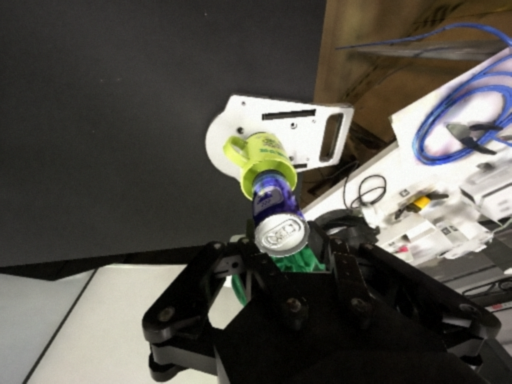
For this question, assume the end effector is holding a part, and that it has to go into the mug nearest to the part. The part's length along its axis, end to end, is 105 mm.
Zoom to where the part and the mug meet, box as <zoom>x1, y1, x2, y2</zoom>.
<zoom>200, 120, 380, 300</zoom>
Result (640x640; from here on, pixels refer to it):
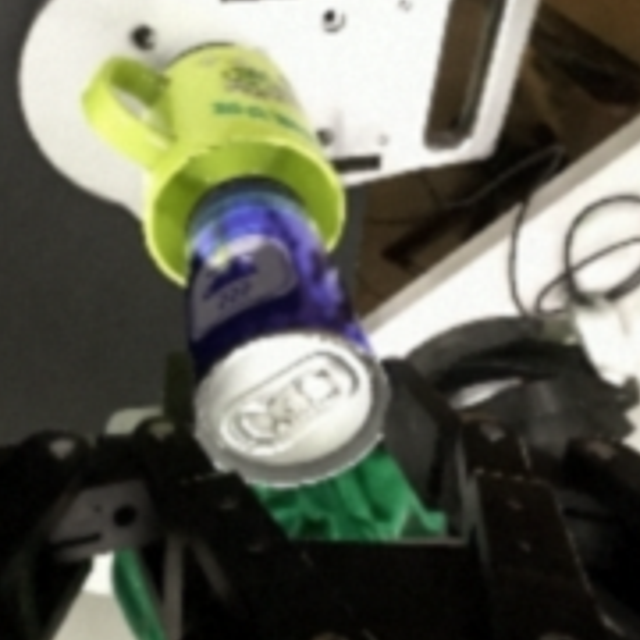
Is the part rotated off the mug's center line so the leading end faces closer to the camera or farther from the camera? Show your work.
If it were straight, the part would be seen about 39° from end-on
It's seen about 27° from end-on
Its tail end leans 39 - 27 = 12° closer to the camera, so its leading end points farther from the camera
Answer: Farther
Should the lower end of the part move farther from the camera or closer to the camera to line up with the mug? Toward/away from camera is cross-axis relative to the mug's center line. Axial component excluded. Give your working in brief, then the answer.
Leading end at (248, 234), mug at (245, 225)
Gap along the axis ≈ 11.7 mm
Pushed straight in, it lands at (244, 217)
Its miss has a component of 7.9 px closer to the camera
Scale that way ≈ 1.86 px/mm
Offset = 7.9 / 1.86 = 4.2 mm
Answer: Farther
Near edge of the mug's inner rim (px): (226, 145)
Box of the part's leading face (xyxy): [184, 174, 311, 289]
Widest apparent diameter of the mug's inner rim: 189 px
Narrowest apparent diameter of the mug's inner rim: 148 px
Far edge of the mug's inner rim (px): (260, 291)
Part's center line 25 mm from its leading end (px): (255, 264)
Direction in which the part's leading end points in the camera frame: [-0.03, -0.47, 0.88]
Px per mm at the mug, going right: 2.4
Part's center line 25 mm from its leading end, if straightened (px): (257, 275)
